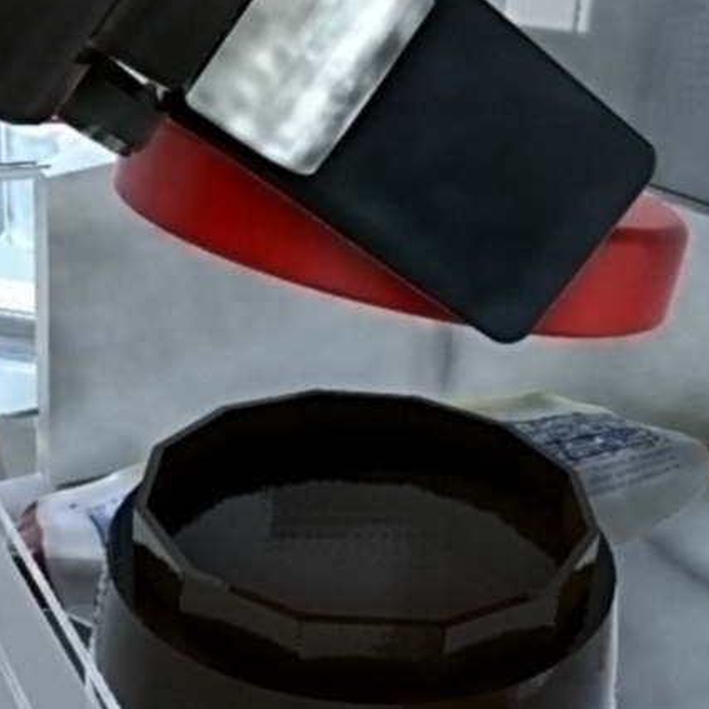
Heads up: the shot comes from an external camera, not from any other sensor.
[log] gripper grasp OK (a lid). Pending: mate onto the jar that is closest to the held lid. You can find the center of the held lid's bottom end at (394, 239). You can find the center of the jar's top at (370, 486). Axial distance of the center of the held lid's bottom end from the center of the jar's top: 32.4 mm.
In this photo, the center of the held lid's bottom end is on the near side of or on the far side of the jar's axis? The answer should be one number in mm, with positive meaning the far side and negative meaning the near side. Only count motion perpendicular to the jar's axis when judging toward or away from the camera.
0.6
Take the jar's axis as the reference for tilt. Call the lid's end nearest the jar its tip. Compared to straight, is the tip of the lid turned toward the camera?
Yes
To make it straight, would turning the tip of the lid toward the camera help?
No
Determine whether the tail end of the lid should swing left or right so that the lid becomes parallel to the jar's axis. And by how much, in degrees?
Left, 8°
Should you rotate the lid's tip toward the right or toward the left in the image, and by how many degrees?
Toward the right, 8°
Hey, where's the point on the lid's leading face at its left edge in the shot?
(119, 172)
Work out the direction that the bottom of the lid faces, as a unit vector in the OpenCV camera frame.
[-0.24, 0.94, 0.26]
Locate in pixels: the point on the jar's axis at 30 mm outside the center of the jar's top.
(392, 260)
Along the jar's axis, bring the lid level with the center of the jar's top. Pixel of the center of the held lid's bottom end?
(370, 484)
